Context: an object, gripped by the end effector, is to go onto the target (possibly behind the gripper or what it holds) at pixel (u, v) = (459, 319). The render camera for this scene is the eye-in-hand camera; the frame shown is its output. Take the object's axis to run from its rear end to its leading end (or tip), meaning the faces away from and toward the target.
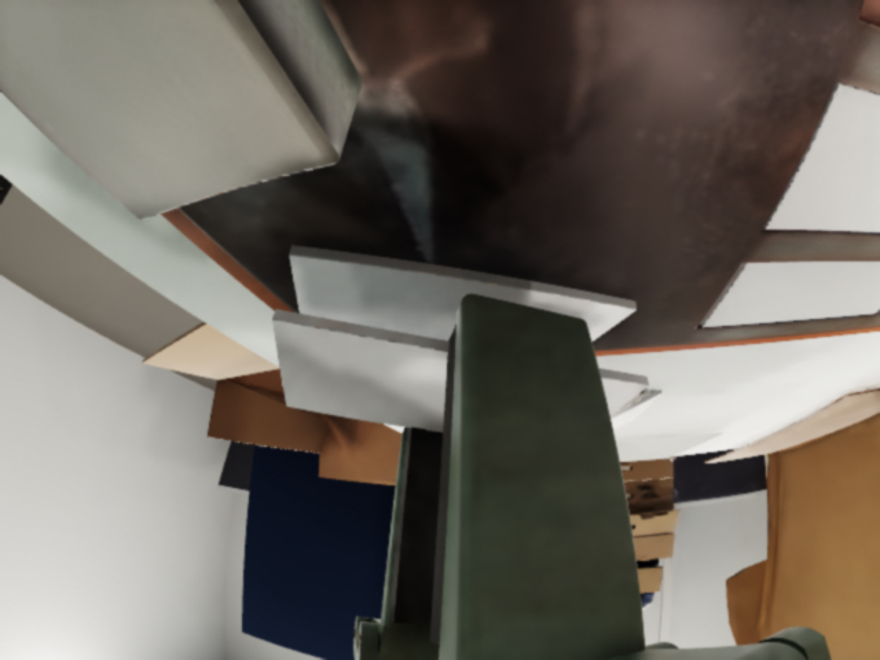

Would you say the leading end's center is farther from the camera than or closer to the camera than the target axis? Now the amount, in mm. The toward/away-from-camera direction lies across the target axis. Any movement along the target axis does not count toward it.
Closer, 0.7 mm
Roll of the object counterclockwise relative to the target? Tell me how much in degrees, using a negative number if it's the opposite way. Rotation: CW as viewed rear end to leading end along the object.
-1
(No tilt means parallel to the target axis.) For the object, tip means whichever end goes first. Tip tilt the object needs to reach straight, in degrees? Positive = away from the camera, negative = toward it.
-13°
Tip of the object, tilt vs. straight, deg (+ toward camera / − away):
-13°
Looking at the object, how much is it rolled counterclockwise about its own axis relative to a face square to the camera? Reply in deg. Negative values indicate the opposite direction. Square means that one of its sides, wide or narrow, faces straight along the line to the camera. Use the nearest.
-15
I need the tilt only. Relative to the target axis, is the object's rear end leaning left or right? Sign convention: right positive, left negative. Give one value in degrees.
0
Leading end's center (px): [457, 391]
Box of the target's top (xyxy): [287, 253, 639, 361]
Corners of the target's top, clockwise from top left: [287, 253], [639, 309], [565, 361], [301, 329]
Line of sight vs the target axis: 64 degrees
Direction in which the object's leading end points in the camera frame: [0.04, -0.80, 0.60]
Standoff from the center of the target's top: 17.5 mm
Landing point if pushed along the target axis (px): [458, 318]
